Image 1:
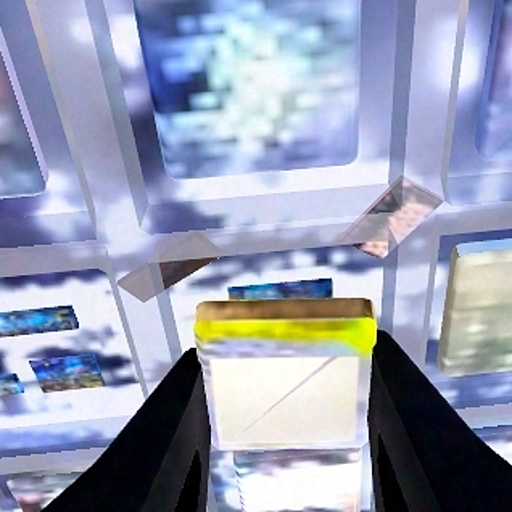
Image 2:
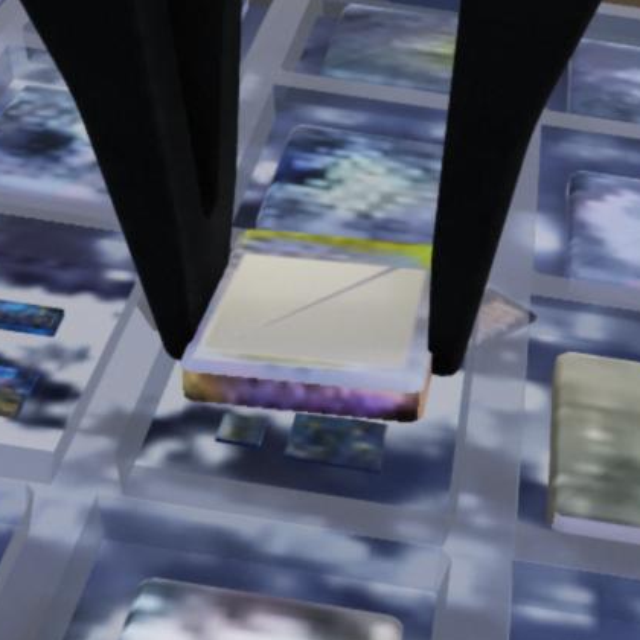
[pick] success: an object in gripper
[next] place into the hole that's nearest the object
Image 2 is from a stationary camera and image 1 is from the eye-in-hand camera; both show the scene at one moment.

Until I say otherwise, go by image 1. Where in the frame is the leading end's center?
x=287, y=364
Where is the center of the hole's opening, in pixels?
x=282, y=349
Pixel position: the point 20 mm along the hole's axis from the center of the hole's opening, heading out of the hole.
x=293, y=471
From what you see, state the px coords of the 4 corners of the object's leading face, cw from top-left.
x=195, y=296, x=374, y=293, x=365, y=421, x=214, y=423
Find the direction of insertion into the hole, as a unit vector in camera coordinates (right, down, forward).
[-0.09, -0.58, 0.81]
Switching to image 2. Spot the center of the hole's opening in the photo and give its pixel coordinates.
x=316, y=365
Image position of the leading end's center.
x=324, y=339
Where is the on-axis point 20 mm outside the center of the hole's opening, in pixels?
x=331, y=210
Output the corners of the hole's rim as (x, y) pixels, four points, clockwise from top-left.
x=204, y=244, x=483, y=287, x=457, y=515, x=110, y=461
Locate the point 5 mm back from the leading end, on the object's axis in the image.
x=324, y=301
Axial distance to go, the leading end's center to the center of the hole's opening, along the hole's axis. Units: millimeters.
3 mm
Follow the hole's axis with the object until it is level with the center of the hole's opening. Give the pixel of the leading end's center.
x=321, y=362
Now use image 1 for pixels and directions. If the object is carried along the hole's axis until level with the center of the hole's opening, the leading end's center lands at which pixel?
x=285, y=347
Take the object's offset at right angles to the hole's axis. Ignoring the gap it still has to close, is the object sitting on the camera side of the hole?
Yes
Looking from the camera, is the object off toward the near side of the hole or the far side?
Near side
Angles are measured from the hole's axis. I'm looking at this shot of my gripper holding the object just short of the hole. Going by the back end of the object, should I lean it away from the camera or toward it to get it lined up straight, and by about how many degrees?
Away from the camera, 2°
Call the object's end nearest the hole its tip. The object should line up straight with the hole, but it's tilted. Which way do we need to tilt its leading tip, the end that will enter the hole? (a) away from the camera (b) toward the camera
b
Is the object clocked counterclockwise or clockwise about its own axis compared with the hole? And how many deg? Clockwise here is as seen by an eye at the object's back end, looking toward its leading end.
1 degree clockwise
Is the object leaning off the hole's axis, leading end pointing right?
yes
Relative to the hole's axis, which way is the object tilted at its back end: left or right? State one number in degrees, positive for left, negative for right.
+5
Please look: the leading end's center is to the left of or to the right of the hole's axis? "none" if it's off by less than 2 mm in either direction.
none
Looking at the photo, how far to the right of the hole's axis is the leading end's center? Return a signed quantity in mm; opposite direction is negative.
+1
